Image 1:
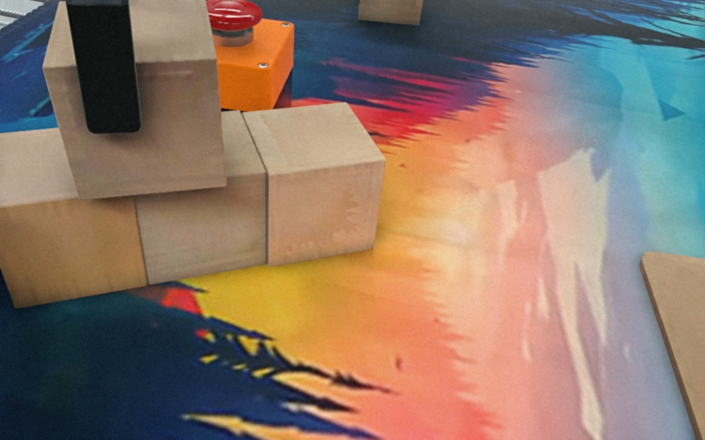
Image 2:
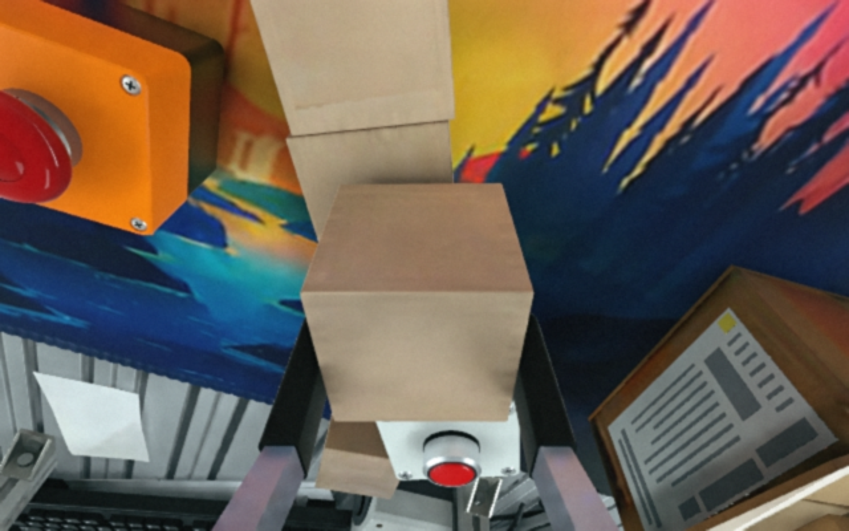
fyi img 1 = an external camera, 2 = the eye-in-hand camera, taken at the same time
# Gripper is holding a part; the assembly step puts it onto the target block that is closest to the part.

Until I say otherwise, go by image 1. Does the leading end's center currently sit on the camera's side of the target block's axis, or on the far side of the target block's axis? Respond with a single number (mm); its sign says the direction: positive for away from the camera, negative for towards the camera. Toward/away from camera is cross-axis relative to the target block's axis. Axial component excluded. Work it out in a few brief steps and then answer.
Image 1: leading end at (153, 154), target block at (191, 145)
Image 2: leading end at (421, 249), target block at (379, 203)
Let g be the gap along the axis, d the offset away from image 1's camera, and s the offset to the right in image 1
s ≈ -17.1 mm
In image 1 it looks -3.0 mm out along the axis: 0.85 g + 0.53 d + 0.02 s = -3.0
In image 2 it looks 20.4 mm across the axis (right is positive): -0.95 d - 0.3 s = 20.4
Solving: g = 6.9 mm, d = -16.1 mm
So: -16.1
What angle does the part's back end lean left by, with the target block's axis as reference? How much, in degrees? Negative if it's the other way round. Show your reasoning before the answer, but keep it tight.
Leading end at (153, 154)
50 mm back along its center line: (136, 48)
If it were straight, that would be at (139, 47)
The difference has a component of 3.1 px left
At about 2.67 px/mm, that's 3.1 / 2.67 = 1.2 mm
Its back end leans asin(1.2 / 50) = 1° that way, so its leading end points right
So: +1
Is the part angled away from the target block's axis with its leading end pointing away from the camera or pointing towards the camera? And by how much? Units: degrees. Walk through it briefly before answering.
If it were straight, the part would be seen about 57° from end-on
It's seen about 56° from end-on
Its back end leans 57 - 56 = 1° towards the camera, so its leading end points away from the camera
So: away, 1°
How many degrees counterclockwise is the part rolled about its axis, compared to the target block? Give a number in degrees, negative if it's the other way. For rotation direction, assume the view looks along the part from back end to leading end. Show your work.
Across its leading end, its midline runs from (83, 159) to (220, 148)
Matched to the target block, that would run from (83, 163) to (219, 145)
So it's rolled about 6° clockwise
So: -6
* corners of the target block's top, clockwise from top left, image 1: (121, 120), (239, 109), (267, 171), (132, 189)
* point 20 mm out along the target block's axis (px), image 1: (188, 107)
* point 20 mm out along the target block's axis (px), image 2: (373, 231)
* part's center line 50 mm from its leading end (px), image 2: (419, 345)
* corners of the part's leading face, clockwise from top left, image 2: (338, 183), (502, 182), (488, 301), (357, 302)
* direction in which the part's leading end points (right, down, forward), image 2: [0.01, -0.62, 0.78]
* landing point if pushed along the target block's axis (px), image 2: (422, 239)
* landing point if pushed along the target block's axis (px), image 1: (155, 166)
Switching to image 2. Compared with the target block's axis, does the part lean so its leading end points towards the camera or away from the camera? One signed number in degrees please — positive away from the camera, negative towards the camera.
-1
